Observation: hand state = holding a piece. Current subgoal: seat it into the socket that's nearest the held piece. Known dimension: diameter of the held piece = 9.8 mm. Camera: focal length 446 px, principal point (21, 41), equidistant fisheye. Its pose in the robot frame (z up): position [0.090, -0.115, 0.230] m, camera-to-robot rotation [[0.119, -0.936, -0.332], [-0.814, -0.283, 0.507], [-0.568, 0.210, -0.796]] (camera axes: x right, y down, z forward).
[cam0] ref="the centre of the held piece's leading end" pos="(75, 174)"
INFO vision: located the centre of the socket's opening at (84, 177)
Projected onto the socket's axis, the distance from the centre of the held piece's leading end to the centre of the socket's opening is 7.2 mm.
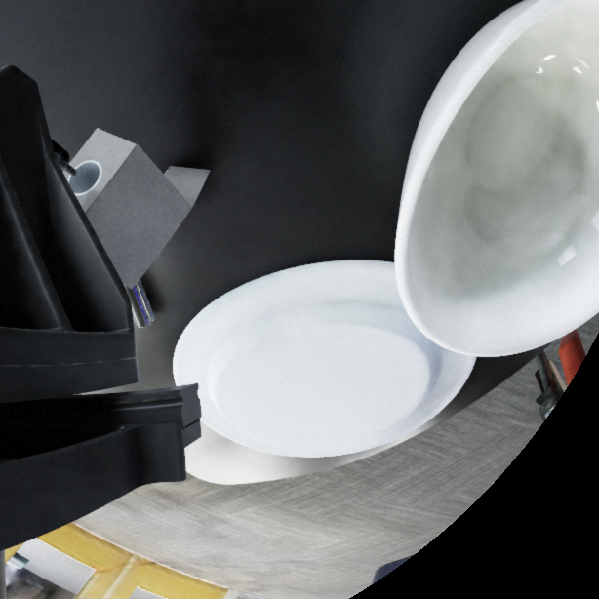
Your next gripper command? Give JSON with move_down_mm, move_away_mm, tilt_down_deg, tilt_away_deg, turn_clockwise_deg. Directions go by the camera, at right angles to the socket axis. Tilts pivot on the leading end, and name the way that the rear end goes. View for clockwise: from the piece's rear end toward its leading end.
{"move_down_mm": -1.0, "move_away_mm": 4.0, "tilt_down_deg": -3, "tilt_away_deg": 4, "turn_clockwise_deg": 0}
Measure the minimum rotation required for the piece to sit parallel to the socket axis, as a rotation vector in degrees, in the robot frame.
[-4, 4, 1]
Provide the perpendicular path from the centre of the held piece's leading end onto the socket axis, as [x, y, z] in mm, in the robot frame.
[0.0, 3.0, -2.8]
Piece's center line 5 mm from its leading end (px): (67, 167)
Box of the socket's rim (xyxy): [69, 162, 99, 193]
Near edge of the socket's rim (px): (93, 185)
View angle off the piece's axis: 45°
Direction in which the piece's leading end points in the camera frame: [0.63, 0.61, 0.47]
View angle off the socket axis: 49°
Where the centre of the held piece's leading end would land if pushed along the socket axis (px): (87, 184)
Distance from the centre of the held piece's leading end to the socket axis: 4.1 mm
